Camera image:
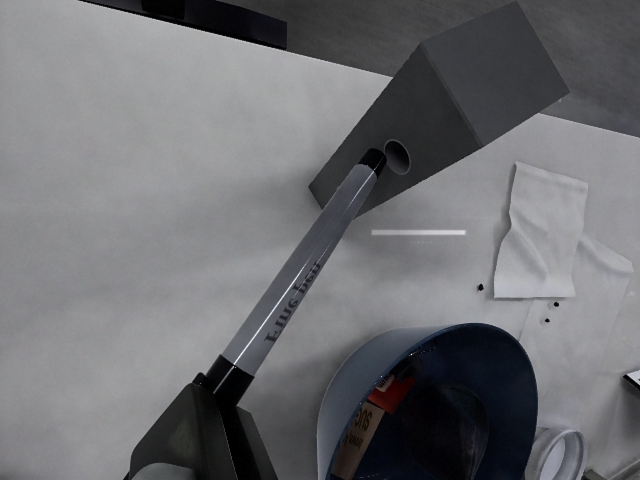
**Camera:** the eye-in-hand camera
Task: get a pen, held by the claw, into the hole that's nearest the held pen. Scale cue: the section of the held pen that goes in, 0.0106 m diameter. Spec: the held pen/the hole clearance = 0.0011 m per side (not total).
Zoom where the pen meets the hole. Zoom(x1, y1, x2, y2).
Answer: zoom(290, 80, 480, 270)
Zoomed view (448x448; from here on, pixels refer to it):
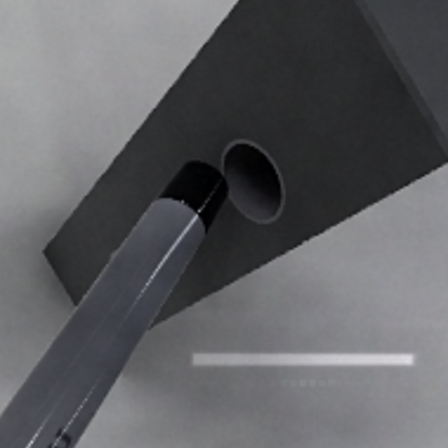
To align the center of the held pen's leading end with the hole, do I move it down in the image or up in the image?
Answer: Down
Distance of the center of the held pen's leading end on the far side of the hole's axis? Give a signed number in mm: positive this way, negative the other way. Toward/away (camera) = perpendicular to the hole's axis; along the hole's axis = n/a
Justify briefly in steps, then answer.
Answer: Leading end at (205, 179), hole at (251, 182)
Gap along the axis ≈ 4.4 mm
Pushed straight in, it lands at (225, 168)
Its miss has a component of 17.0 px away from the camera
Scale that way ≈ 3.89 px/mm
Offset = 17.0 / 3.89 = 4.4 mm
=> 4.4
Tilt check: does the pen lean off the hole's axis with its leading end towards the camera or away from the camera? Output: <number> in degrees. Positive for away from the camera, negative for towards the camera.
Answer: 7
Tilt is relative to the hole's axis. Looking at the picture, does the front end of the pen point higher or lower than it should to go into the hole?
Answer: higher
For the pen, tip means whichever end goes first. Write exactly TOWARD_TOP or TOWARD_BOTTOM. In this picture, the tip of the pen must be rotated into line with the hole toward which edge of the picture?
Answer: TOWARD_BOTTOM
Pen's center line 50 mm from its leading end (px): (37, 430)
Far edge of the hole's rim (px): (230, 193)
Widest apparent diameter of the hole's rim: 81 px
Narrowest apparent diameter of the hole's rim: 51 px
